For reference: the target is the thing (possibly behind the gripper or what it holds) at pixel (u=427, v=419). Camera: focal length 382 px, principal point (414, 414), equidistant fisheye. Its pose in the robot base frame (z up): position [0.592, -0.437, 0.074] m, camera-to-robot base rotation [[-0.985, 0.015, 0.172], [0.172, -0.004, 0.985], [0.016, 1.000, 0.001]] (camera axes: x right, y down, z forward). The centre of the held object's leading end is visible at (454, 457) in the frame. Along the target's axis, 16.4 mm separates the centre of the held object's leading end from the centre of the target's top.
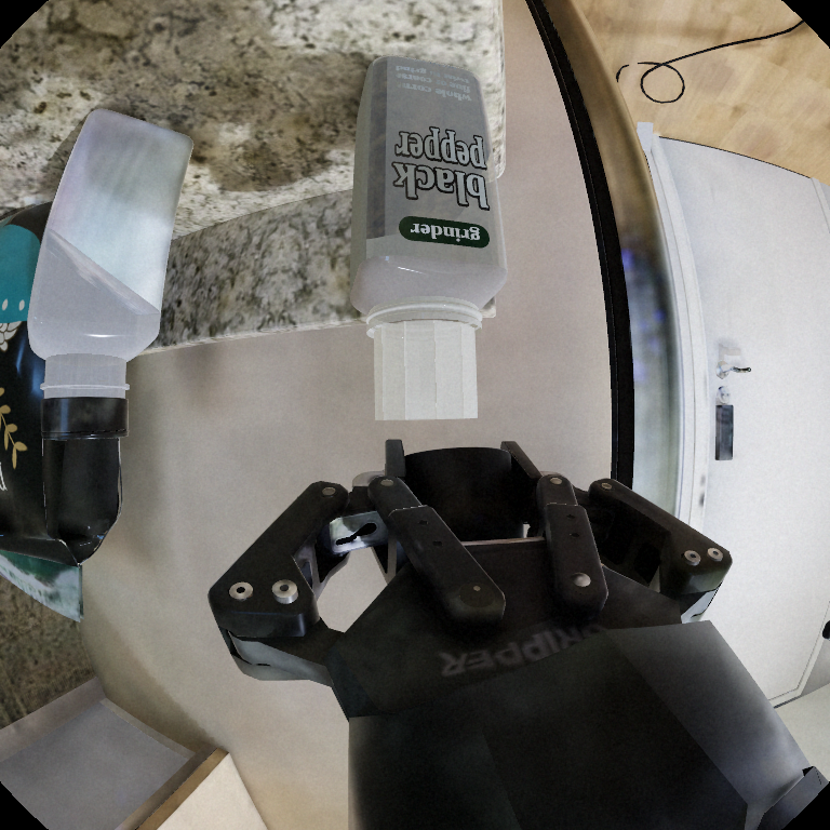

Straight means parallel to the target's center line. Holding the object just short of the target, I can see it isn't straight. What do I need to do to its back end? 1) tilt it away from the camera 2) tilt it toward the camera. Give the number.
1
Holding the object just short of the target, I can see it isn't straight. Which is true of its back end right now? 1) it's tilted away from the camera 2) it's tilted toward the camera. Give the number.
2
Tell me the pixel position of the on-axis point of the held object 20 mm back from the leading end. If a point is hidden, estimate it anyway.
(456, 505)
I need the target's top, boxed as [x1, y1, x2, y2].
[375, 418, 478, 420]
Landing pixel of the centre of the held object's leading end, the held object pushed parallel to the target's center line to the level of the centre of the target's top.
(453, 418)
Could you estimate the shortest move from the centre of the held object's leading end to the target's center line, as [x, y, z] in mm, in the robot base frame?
[10.3, -6.6, 0.0]
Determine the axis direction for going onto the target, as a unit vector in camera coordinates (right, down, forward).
[-0.02, -1.00, 0.00]
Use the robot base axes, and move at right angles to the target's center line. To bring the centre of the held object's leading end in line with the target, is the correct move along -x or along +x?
+x
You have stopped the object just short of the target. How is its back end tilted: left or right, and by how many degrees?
Right, 2°
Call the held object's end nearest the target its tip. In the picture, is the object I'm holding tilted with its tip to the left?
Yes
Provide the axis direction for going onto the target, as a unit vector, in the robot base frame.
[0.00, 0.00, -1.00]
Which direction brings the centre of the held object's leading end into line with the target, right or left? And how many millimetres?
11 mm left
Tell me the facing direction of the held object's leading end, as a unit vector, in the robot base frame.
[0.07, 0.27, -0.96]
